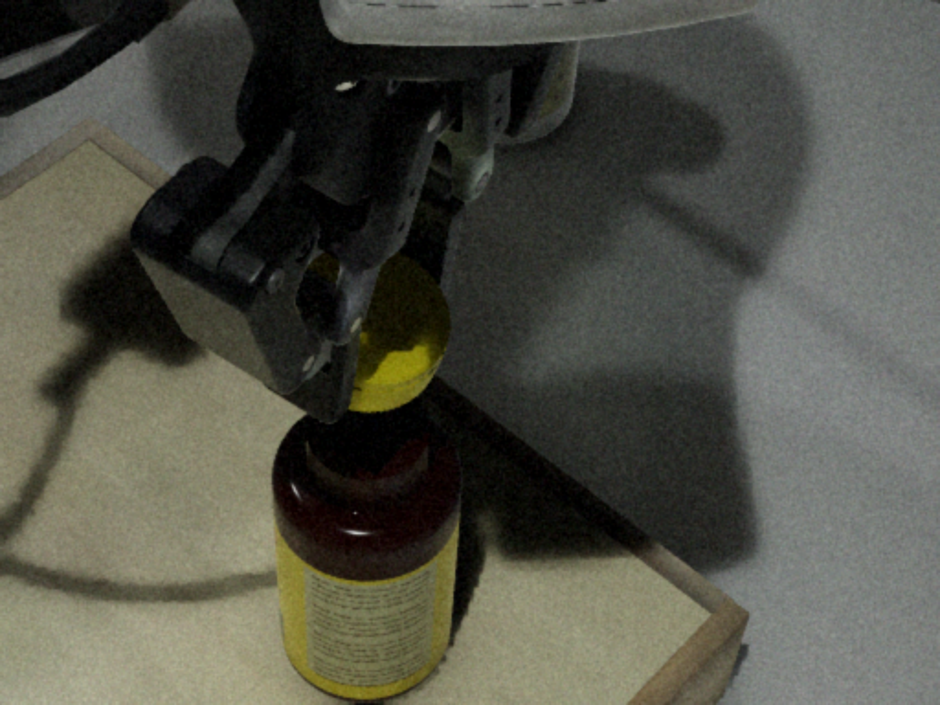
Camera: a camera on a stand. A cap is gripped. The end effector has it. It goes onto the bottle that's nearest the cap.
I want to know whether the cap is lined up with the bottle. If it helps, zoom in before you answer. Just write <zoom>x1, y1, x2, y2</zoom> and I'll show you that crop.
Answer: <zoom>220, 250, 520, 550</zoom>
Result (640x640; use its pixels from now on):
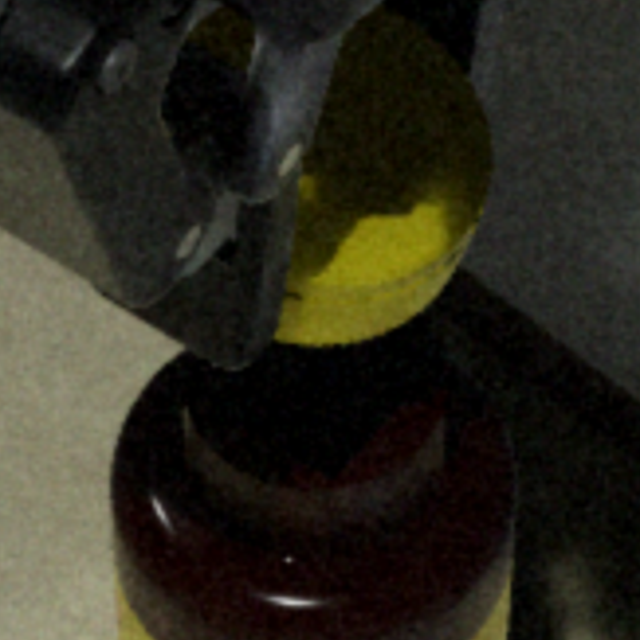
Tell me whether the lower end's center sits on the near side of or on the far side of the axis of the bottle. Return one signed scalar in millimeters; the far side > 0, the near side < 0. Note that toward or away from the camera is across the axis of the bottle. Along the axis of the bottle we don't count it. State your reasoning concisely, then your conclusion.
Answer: Lower end at [297, 192], bottle at [315, 380]
Gap along the axis ≈ 33.2 mm
Pushed straight on, it lands at [296, 359]
Its miss has a component of 21.0 px to the far side
Scale that way ≈ 6.72 px/mm
Offset = 21.0 / 6.72 = 3.1 mm
Answer: 3.1
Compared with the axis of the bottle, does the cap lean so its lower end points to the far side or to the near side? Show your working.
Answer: Lower end at [297, 192]
10 mm back along its center line: [318, 149]
If it were straight, that would be at [297, 139]
The difference has a component of 8.4 px to the near side
At about 6.91 px/mm, that's 8.4 / 6.91 = 1.2 mm
Its back end leans asin(1.2 / 10) = 7° that way, so its lower end points to the far side
Answer: far side
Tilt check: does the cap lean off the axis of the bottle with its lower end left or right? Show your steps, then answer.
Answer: Lower end at [297, 192]
10 mm back along its center line: [318, 149]
If it were straight, that would be at [297, 139]
The difference has a component of 20.2 px right
At about 8.87 px/mm, that's 20.2 / 8.87 = 2.3 mm
Its back end leans asin(2.3 / 10) = 13° that way, so its lower end points left
Answer: left
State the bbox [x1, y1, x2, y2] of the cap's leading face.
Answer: [125, 45, 466, 346]
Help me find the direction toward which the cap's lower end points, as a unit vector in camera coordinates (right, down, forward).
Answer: [-0.28, 0.49, 0.83]
